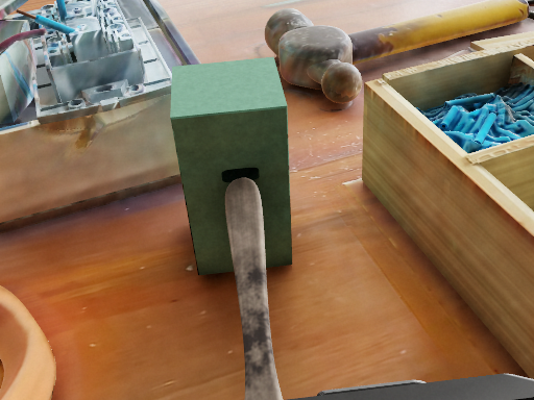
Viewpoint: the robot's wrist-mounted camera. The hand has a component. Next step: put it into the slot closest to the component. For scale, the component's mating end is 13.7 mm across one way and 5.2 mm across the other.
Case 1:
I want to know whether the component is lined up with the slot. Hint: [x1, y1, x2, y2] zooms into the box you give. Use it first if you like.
[160, 130, 290, 260]
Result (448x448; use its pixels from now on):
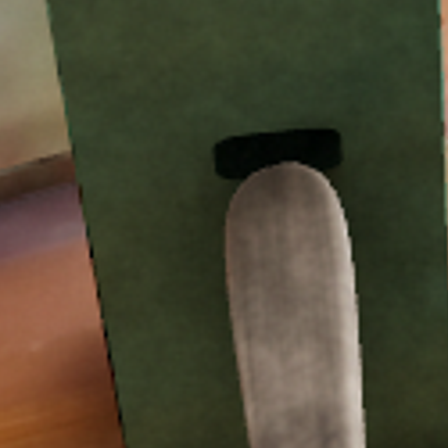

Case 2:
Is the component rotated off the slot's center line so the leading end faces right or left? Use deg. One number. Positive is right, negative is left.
1

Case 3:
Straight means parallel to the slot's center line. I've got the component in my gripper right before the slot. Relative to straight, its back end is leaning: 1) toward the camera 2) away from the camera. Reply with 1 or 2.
2

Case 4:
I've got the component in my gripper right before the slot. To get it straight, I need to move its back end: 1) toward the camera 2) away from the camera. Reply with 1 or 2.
1

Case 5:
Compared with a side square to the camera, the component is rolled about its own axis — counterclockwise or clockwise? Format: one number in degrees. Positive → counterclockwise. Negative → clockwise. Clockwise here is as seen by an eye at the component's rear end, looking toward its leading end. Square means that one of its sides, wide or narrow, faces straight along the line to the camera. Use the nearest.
10

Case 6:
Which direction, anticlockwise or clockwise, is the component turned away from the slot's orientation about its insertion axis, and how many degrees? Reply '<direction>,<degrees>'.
anticlockwise,10

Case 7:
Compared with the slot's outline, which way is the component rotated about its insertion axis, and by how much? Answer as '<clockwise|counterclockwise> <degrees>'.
counterclockwise 10

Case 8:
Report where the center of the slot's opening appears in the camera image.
[278, 154]

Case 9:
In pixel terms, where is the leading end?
[279, 175]

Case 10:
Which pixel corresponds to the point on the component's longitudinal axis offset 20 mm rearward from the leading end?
[293, 306]

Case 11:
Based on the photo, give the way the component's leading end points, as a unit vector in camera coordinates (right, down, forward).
[-0.10, -0.73, 0.68]

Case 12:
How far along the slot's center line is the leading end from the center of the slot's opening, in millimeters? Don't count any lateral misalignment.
4.1 mm

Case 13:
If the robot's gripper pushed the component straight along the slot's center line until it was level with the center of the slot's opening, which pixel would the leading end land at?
[277, 154]

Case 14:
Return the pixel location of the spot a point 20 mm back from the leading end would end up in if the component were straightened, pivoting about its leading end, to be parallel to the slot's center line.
[293, 286]
